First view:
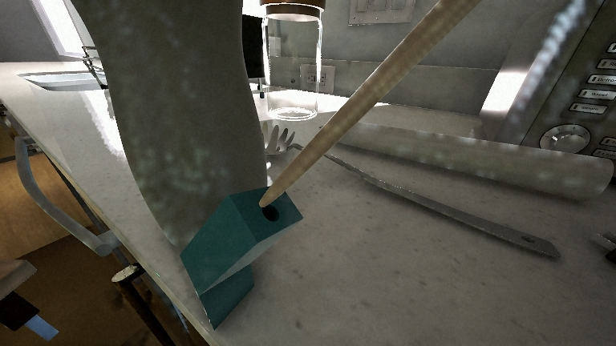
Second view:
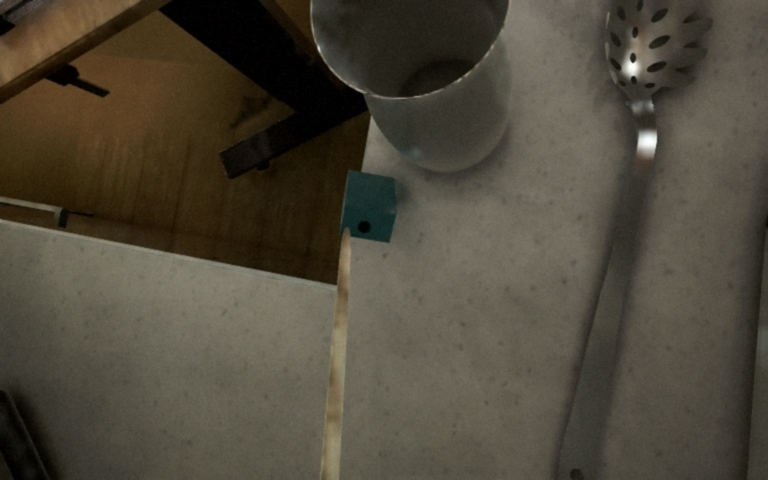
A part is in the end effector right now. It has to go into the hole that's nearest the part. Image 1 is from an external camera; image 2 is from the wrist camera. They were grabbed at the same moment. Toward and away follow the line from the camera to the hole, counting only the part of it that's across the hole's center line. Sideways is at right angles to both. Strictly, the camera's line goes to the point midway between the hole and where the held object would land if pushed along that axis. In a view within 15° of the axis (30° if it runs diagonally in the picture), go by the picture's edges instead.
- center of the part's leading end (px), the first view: (261, 205)
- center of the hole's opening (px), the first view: (270, 212)
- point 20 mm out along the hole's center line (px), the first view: (302, 181)
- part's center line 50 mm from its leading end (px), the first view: (378, 85)
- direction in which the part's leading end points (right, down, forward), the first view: [-0.65, 0.63, 0.43]
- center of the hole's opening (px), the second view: (364, 227)
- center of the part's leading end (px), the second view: (347, 228)
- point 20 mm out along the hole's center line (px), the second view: (363, 246)
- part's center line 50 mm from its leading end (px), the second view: (343, 282)
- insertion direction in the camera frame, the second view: [-0.01, -0.54, 0.84]
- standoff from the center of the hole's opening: 7.2 mm
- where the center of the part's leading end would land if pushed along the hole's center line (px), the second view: (347, 222)
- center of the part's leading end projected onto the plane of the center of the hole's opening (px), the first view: (250, 216)
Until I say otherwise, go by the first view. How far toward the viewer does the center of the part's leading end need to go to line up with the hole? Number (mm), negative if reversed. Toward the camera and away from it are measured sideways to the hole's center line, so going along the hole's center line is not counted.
-9.1
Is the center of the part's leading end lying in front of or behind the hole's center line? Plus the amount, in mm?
in front, 9.1 mm
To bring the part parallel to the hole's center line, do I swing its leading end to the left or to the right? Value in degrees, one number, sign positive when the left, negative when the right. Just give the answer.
-0.2
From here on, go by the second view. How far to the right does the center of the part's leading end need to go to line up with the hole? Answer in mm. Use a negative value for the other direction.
+9.8
